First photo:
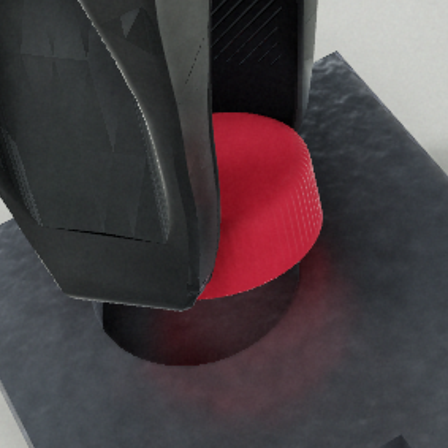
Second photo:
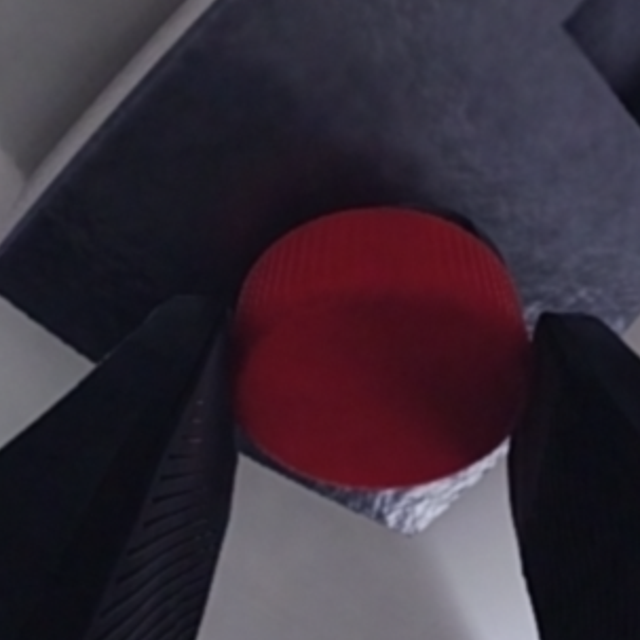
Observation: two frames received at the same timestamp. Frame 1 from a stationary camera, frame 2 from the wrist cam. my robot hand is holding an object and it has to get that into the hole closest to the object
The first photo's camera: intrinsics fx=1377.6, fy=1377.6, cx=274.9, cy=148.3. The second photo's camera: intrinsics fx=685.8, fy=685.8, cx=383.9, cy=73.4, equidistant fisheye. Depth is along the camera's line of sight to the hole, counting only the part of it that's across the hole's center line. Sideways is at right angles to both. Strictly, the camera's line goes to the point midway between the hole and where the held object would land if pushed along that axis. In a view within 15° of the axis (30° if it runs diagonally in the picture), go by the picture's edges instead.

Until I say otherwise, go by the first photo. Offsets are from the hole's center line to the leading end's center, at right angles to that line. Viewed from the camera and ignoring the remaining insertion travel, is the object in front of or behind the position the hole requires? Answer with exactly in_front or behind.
behind
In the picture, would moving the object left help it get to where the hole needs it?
Yes
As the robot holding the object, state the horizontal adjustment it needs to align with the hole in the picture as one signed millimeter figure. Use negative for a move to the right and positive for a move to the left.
+5 mm
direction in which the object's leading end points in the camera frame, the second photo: [-0.02, -0.31, 0.95]
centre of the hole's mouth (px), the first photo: x=194, y=273
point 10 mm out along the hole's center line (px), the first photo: x=181, y=233
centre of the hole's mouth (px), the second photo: x=392, y=323
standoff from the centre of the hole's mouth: 0.006 m
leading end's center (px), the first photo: x=218, y=231
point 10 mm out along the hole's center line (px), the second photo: x=421, y=369
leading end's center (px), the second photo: x=378, y=328
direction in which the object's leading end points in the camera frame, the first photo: [0.18, 0.82, 0.54]
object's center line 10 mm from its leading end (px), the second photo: x=380, y=392
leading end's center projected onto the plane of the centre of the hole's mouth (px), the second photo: x=362, y=300
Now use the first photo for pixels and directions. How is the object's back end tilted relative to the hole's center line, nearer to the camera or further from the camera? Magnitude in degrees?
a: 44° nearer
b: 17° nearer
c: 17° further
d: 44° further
c
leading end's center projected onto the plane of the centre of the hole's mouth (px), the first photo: x=225, y=256
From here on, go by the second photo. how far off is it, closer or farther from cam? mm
closer, 5 mm
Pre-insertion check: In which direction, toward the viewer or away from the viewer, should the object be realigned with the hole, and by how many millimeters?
Away from the viewer, 5 mm
